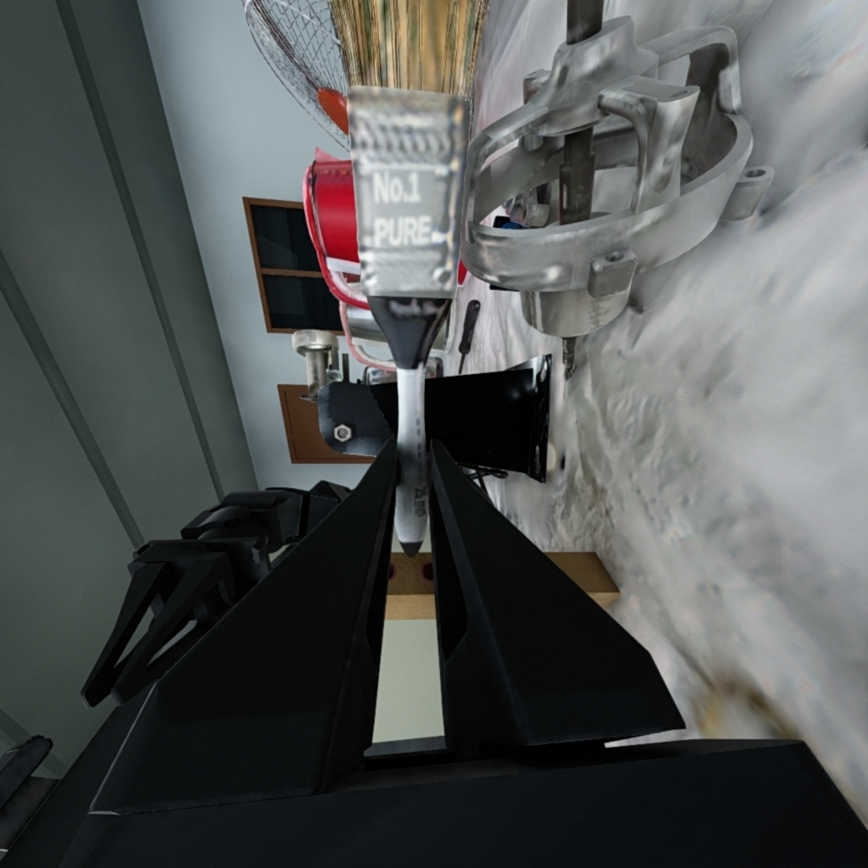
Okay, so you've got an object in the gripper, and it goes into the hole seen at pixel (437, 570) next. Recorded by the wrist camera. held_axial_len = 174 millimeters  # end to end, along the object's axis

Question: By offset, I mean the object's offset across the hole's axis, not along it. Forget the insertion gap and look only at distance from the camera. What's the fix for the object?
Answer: Move it toward the camera.
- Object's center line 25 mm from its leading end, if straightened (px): (412, 517)
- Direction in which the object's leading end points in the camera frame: [-0.02, 0.86, 0.51]
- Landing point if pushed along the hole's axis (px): (411, 563)
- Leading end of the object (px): (411, 554)
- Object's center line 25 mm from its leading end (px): (410, 517)
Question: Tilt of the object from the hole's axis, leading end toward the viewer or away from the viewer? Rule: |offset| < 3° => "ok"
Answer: ok
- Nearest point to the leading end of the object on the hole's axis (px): (438, 561)
